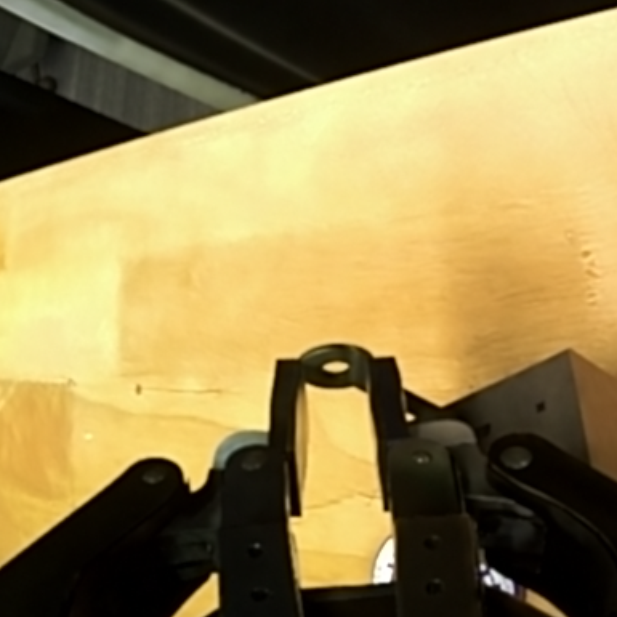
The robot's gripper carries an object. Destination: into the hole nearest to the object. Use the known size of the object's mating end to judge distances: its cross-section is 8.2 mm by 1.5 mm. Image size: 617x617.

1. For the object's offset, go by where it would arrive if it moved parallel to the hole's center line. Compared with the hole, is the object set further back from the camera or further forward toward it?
Further back

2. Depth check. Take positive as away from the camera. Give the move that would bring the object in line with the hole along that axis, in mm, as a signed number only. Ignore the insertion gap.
-6

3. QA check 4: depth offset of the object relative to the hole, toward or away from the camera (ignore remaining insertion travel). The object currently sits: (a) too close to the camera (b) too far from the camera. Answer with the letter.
b
